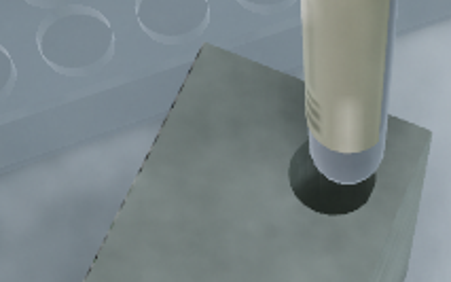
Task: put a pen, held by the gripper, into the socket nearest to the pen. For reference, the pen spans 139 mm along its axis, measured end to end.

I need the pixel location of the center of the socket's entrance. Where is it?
[333, 174]
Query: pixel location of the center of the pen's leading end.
[346, 157]
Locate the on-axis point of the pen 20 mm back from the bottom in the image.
[348, 77]
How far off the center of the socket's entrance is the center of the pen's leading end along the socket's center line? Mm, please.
2 mm
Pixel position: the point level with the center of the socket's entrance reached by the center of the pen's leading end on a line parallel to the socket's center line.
[346, 164]
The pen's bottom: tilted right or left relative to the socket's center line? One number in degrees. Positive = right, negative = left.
0
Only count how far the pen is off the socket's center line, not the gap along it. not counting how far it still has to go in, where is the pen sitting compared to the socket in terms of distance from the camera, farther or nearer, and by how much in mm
farther, 1 mm
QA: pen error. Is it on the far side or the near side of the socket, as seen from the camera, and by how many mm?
Far side, 1 mm
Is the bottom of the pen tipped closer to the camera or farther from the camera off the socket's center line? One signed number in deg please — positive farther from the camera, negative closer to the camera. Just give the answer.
-3
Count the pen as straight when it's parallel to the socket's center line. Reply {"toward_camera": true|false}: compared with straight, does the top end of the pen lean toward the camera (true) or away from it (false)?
{"toward_camera": false}
